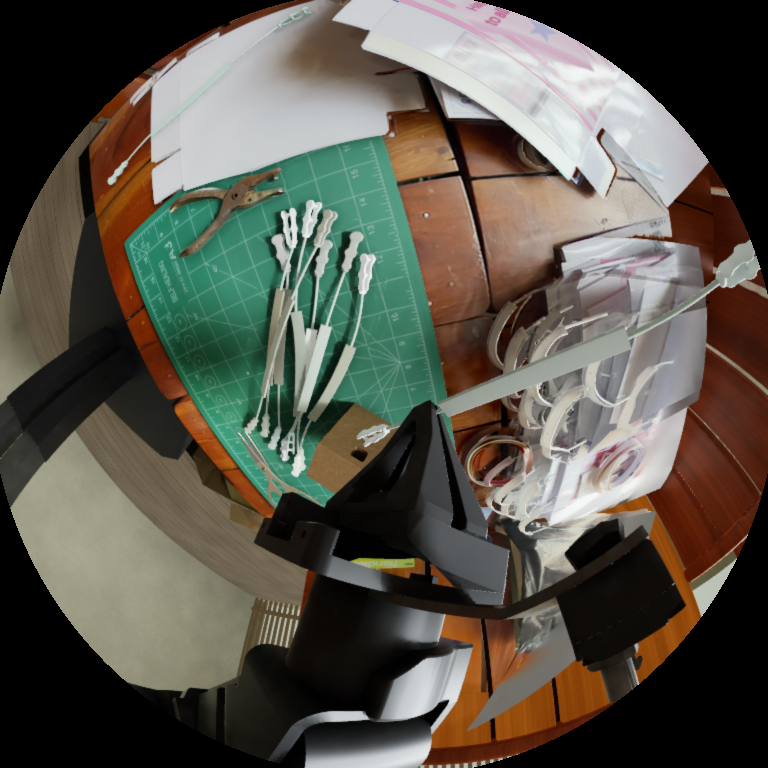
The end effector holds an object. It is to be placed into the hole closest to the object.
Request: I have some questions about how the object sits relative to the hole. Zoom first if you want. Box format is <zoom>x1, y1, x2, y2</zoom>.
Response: <zoom>300, 390, 400, 490</zoom>
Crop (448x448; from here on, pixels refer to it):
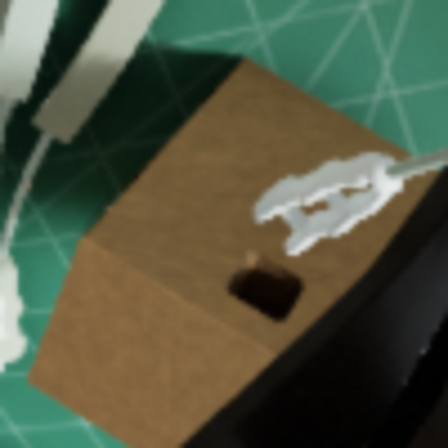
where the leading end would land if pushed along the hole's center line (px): [233, 305]
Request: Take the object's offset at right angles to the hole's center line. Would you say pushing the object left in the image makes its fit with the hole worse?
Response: Yes
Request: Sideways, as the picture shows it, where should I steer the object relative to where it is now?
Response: Further right
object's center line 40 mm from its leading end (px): [421, 165]
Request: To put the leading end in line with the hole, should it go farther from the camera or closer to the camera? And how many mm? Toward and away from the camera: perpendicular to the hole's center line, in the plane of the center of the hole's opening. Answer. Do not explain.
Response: farther, 8.6 mm
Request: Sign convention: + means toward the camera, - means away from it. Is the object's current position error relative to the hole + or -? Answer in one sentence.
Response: The error is +.
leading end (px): [280, 219]
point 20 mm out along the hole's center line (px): [305, 215]
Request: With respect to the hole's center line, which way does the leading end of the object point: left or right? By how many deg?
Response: left, 21 deg
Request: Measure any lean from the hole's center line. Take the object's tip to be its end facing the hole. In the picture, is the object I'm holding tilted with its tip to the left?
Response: Yes
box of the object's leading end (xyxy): [246, 182, 313, 257]
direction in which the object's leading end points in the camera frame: [-0.56, 0.35, 0.75]
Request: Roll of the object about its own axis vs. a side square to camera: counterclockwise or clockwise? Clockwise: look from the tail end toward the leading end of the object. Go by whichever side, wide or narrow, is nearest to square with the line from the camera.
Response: counterclockwise
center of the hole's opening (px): [266, 286]
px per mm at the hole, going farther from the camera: 3.7
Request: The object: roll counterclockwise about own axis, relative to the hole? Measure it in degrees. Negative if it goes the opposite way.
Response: -4
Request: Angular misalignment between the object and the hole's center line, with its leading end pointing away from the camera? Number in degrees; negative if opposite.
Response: 23
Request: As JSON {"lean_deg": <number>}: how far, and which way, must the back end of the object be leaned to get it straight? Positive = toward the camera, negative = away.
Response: {"lean_deg": -23}
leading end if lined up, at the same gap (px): [314, 201]
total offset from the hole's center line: 9.3 mm
